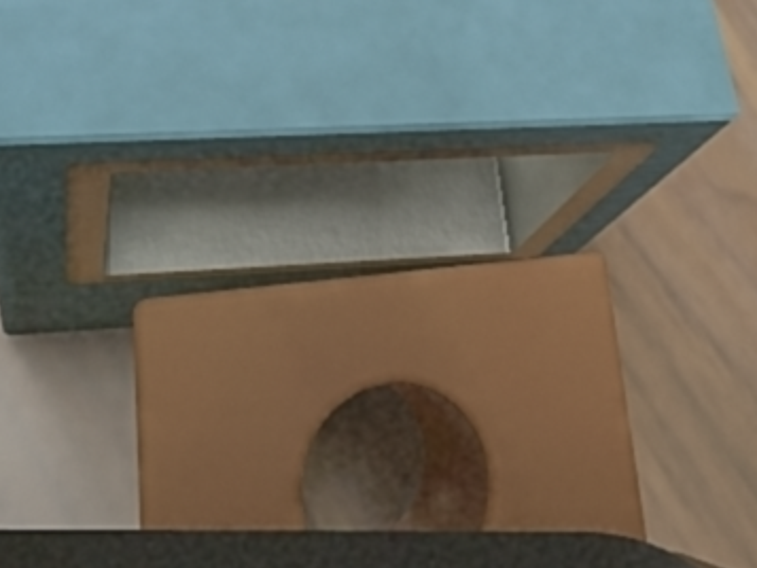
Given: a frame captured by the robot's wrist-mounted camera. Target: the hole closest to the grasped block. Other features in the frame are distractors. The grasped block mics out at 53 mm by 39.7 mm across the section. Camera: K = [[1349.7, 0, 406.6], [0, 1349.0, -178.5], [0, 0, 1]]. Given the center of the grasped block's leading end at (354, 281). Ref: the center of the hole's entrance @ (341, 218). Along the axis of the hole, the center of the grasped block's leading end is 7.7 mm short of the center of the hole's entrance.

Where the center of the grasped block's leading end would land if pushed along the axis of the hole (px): (349, 218)

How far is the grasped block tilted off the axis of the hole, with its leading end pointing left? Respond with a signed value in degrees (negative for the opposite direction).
0

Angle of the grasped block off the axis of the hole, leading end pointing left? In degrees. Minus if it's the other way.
0

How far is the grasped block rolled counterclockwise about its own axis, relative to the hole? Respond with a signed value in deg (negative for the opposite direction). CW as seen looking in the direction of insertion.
3
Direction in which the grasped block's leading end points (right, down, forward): [-0.10, -0.93, 0.34]

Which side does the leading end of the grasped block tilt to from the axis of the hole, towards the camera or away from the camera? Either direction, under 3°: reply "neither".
Towards

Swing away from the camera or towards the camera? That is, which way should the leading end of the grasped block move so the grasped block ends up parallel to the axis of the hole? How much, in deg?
Away, 11°

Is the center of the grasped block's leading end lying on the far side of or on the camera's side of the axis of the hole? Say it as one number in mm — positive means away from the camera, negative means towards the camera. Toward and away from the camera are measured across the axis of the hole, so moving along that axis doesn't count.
0.6

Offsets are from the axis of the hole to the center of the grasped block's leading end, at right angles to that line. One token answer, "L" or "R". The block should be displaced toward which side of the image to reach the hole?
L

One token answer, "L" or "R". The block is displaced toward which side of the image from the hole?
R

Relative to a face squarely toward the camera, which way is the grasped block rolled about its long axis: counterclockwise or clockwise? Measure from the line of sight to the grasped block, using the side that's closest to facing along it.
Clockwise
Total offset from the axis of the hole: 1.1 mm
